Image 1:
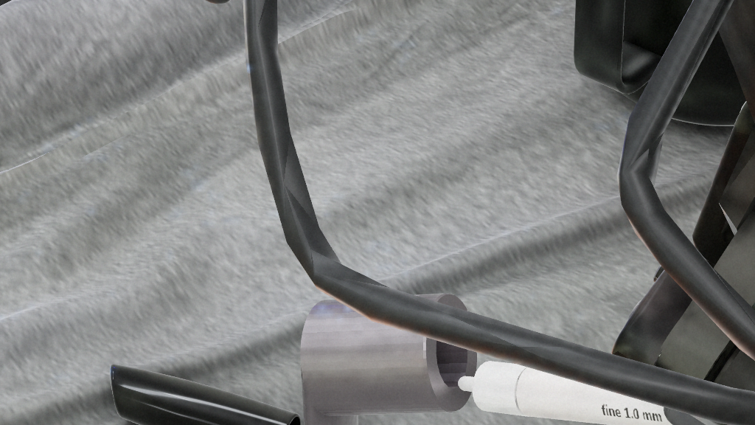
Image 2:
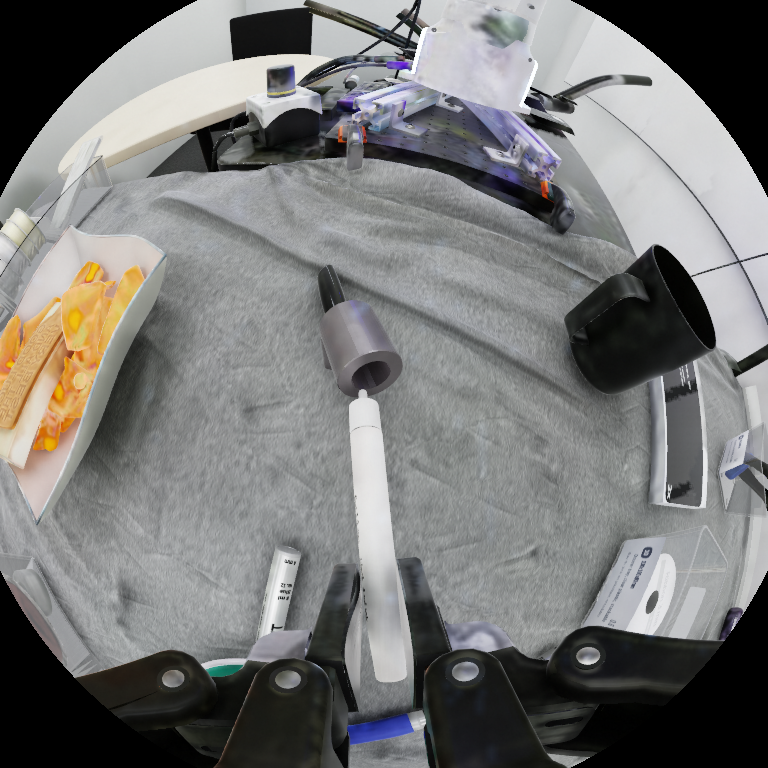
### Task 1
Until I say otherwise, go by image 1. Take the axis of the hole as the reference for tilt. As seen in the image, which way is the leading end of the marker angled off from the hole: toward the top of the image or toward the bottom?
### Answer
top
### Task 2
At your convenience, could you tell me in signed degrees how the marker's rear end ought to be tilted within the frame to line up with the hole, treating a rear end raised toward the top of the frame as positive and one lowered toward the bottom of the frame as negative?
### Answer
+7°
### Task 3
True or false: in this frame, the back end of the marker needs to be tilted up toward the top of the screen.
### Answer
True
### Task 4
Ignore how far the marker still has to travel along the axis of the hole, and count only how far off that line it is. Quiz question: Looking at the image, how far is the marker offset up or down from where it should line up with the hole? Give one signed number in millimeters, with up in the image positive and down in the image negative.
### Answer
-7.2 mm
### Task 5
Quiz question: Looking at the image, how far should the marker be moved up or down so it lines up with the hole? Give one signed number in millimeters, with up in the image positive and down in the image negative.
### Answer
+7.2 mm
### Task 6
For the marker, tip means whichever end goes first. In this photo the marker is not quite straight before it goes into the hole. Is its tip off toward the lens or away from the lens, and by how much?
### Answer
Away from the lens, 14°
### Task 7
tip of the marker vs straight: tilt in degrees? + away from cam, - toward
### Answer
+14°
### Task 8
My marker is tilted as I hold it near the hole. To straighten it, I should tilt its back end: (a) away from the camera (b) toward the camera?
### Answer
a
